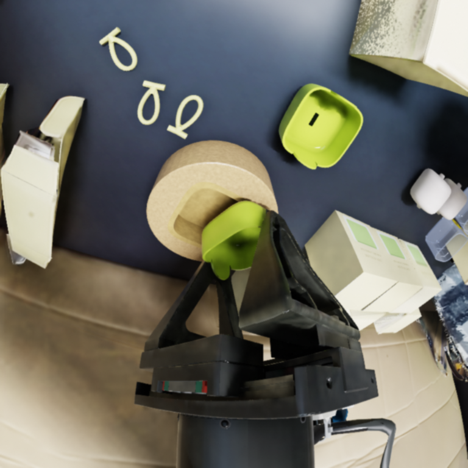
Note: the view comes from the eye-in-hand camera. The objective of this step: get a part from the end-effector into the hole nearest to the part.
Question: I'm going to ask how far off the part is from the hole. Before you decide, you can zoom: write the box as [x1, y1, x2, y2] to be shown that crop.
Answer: [120, 70, 380, 330]
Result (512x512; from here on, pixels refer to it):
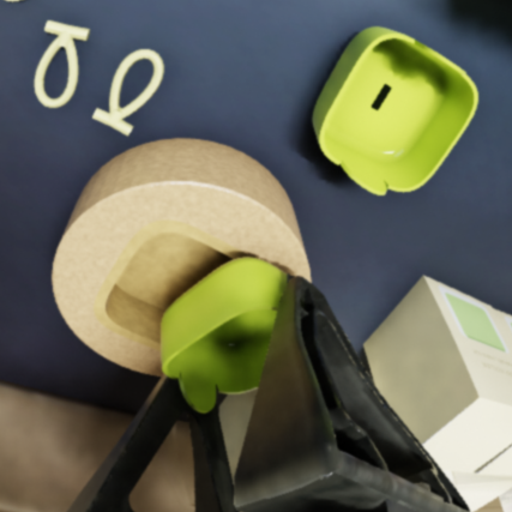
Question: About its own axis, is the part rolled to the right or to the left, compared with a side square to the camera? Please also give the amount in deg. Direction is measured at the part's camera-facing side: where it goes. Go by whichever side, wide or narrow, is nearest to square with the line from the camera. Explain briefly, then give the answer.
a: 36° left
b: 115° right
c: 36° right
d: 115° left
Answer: Across its leading end, its midline runs from (194, 329) to (282, 268)
Square to the camera, that would run from (176, 313) to (295, 288)
So it's rolled about 36° to the left
Final answer: a
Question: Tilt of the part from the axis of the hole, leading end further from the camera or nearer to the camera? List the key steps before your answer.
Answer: If it were straight, the part would be seen about 43° from end-on
It's seen about 55° from end-on
Its back end leans 55 - 43 = 12° further from the camera, so its leading end points nearer to the camera
Final answer: Nearer
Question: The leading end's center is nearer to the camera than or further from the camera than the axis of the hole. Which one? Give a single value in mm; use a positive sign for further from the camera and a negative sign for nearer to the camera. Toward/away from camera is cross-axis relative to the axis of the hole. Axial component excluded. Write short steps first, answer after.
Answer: Leading end at (235, 301), hole at (180, 298)
Gap along the axis ≈ 3.8 mm
Pushed straight in, it lands at (235, 293)
Its miss has a component of 5.2 px nearer to the camera
Scale that way ≈ 2.2 px/mm
Offset = 5.2 / 2.2 = 2.4 mm
Final answer: -2.4
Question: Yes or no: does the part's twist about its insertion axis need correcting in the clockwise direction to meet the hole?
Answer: No
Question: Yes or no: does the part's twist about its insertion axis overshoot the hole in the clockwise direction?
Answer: Yes
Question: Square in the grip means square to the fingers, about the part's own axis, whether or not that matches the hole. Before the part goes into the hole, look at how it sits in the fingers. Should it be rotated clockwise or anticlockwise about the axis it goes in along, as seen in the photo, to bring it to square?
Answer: It should be rotated anticlockwise.
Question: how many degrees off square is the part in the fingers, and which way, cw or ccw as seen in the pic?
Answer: 2° cw
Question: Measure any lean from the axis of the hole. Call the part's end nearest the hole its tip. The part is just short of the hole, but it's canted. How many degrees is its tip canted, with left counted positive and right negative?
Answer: +7°
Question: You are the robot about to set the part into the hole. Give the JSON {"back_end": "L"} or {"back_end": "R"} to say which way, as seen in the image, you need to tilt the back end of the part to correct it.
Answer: {"back_end": "L"}
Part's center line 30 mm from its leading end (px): (252, 381)
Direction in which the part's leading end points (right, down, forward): [-0.15, -0.82, 0.55]
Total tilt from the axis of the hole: 13°
